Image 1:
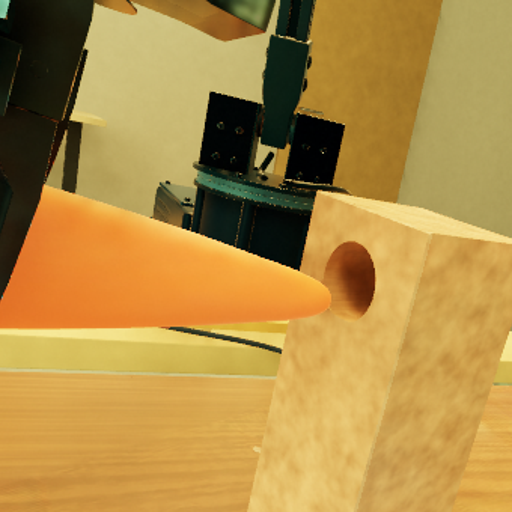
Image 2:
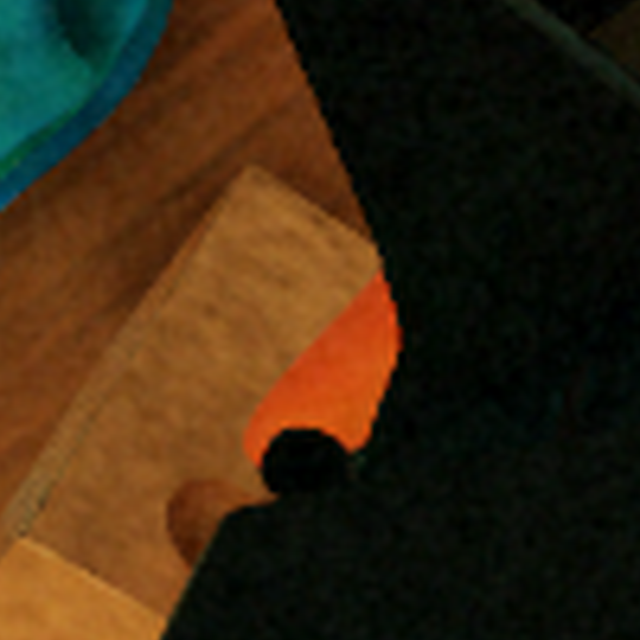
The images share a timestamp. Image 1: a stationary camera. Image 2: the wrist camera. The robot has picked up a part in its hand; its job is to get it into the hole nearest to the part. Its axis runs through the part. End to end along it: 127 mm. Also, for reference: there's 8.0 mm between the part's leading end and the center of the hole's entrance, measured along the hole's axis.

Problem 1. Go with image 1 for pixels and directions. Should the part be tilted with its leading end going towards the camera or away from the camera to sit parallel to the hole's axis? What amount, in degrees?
13 degrees away

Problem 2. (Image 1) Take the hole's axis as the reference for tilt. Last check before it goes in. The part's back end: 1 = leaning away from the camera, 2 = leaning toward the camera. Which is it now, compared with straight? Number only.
1

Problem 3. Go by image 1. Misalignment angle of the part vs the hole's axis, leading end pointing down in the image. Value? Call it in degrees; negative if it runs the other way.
+5

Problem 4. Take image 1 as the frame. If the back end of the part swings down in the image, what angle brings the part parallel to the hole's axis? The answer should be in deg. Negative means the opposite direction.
+5

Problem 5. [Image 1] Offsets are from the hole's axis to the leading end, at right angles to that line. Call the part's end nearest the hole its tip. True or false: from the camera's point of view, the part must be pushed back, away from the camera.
True

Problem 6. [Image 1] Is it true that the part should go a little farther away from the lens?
Yes

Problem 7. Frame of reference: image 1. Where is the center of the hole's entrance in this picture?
[348, 281]

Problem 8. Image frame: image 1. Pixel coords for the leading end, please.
[329, 300]

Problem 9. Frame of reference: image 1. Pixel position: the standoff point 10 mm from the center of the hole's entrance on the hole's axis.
[314, 280]

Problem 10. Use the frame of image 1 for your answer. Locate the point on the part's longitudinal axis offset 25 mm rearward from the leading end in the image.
[219, 285]

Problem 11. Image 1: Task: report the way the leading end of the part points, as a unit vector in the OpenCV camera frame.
[0.87, 0.10, 0.49]

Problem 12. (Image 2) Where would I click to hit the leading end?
[252, 456]

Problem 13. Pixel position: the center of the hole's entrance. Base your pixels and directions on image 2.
[241, 541]

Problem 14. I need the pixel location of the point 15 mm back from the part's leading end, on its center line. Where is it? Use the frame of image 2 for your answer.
[352, 385]

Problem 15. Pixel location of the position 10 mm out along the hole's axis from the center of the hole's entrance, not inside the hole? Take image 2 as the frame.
[290, 481]

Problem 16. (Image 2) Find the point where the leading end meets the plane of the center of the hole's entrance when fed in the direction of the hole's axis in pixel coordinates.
[213, 504]

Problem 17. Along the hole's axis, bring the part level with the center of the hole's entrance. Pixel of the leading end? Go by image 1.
[357, 301]
